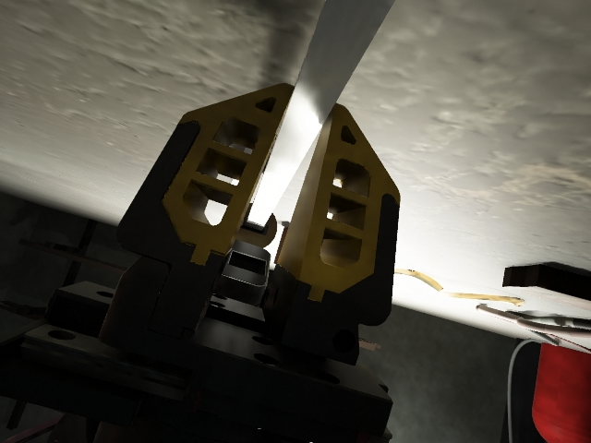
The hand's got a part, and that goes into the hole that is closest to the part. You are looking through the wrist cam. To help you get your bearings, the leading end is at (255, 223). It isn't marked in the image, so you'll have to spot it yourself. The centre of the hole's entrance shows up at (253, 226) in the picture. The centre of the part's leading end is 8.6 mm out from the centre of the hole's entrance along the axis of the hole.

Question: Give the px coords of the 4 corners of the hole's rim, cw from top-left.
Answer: (243, 218), (266, 225), (263, 234), (240, 227)
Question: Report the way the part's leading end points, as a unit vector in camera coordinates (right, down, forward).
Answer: [-0.21, 0.23, 0.95]
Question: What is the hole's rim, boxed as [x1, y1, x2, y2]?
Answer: [240, 218, 266, 234]
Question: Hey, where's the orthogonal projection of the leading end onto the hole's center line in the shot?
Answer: (254, 225)
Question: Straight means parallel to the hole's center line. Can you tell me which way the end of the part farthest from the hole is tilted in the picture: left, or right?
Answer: Right
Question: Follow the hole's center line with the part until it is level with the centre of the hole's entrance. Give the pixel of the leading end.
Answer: (254, 224)
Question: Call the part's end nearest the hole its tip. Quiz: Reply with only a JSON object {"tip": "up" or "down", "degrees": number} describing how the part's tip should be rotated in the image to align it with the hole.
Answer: {"tip": "up", "degrees": 6}
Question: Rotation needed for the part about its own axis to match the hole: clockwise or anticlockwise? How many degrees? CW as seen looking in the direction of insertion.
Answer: Clockwise, 1°
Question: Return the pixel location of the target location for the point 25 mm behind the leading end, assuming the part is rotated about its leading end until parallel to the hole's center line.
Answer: (257, 218)
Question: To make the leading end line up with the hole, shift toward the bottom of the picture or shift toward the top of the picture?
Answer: Down
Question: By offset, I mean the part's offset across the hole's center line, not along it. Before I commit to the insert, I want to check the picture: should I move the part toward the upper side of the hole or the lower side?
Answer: Move it toward the lower side in the picture.
